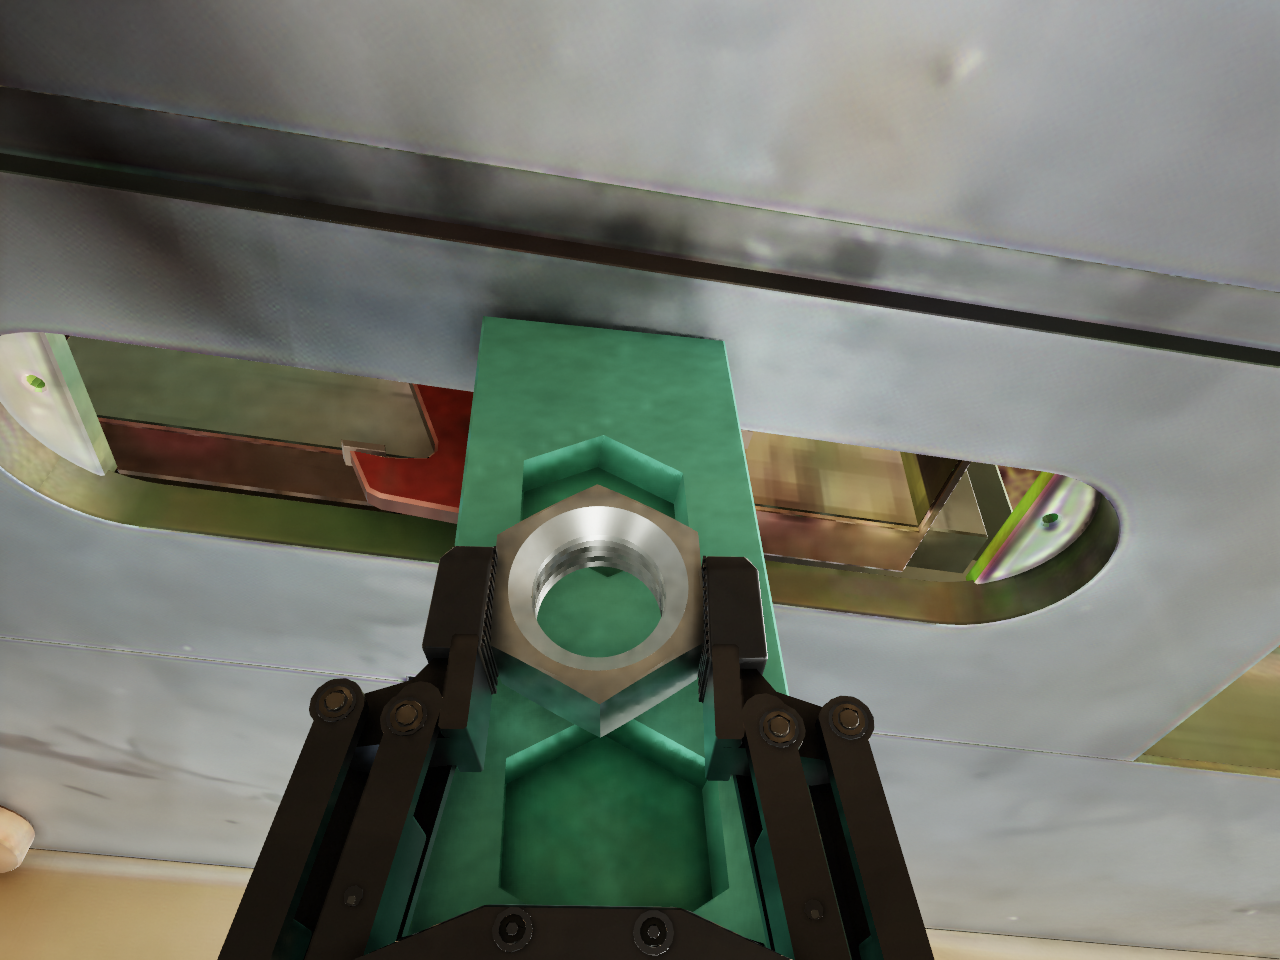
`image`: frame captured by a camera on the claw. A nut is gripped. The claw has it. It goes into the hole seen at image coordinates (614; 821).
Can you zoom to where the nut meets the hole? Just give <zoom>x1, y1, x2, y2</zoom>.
<zoom>230, 250, 940, 960</zoom>
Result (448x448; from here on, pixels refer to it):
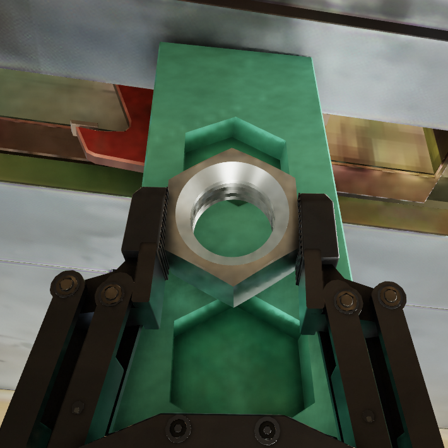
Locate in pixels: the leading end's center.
[233, 240]
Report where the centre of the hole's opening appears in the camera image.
[242, 360]
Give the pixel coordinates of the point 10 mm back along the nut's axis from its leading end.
[232, 225]
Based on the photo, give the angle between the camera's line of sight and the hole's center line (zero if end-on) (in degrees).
23 deg
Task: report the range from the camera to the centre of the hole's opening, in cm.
15.9 cm
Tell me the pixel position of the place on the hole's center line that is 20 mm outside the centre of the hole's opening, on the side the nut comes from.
[254, 328]
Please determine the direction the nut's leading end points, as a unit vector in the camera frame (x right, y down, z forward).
[-0.03, 0.53, 0.84]
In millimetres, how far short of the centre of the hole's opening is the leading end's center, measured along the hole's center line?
17.6 mm
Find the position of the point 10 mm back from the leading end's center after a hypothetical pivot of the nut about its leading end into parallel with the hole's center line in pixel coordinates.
[237, 219]
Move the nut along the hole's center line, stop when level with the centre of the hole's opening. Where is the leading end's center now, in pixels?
[225, 272]
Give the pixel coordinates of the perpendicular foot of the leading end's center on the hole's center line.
[252, 332]
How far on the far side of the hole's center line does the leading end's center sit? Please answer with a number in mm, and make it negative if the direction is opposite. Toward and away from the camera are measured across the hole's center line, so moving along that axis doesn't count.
24.4
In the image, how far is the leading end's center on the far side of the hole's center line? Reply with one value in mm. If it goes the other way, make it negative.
24.4
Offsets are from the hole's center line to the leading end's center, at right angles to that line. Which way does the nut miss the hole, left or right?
left
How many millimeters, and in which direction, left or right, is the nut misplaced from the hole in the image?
11.7 mm, left
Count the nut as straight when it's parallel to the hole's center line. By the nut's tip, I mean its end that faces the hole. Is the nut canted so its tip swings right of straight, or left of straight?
Right
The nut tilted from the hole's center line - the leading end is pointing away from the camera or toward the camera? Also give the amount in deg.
away, 12 deg
